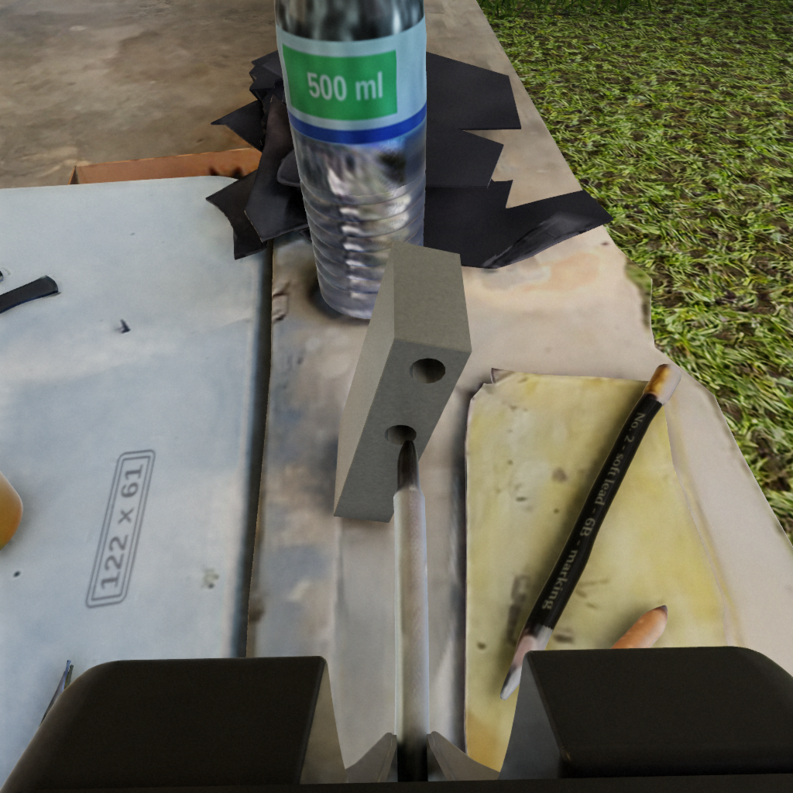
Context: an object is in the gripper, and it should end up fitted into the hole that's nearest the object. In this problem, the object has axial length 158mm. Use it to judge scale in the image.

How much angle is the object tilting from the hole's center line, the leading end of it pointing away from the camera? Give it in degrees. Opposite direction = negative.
3.5
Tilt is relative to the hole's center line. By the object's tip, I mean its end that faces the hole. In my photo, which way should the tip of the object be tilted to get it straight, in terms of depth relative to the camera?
Toward the camera
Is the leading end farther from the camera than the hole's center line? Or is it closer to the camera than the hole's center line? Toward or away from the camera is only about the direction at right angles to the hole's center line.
farther
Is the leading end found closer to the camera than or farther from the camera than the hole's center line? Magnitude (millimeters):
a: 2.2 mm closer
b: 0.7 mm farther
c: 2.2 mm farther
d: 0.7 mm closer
c
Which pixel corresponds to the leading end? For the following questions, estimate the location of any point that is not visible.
(408, 442)
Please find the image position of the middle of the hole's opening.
(400, 435)
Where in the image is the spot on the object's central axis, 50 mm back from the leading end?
(409, 575)
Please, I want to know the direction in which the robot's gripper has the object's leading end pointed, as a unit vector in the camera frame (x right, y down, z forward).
[0.01, -0.71, 0.70]
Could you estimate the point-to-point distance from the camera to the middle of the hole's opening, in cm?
21.2 cm
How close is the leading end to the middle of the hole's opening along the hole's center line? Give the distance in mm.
1.7 mm
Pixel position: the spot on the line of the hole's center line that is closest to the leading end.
(400, 439)
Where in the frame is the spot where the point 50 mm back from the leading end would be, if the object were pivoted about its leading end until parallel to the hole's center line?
(412, 580)
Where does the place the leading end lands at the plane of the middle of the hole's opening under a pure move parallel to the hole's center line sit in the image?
(408, 438)
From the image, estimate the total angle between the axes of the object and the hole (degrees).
3.7 deg
